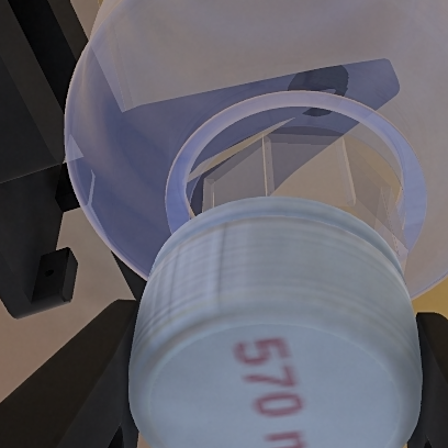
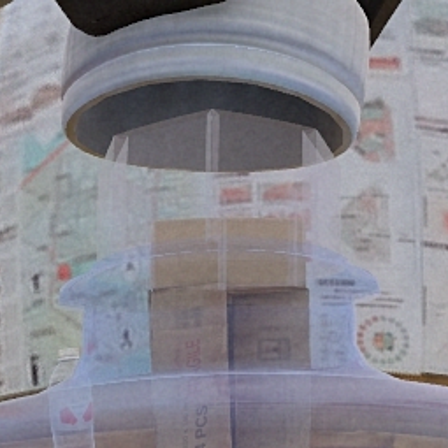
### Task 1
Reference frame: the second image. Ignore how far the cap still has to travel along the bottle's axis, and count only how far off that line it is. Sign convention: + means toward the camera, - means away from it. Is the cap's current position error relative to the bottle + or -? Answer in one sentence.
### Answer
The error is +.

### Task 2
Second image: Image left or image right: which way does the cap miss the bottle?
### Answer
Image left

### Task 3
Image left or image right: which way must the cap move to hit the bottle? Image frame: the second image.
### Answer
Image right

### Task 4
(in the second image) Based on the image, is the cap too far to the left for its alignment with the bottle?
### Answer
Yes

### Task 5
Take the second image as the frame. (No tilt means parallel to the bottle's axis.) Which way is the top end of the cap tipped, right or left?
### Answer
It's tipped right.

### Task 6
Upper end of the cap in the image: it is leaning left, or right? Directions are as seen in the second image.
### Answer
right

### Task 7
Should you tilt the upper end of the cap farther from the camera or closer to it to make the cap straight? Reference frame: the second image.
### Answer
farther
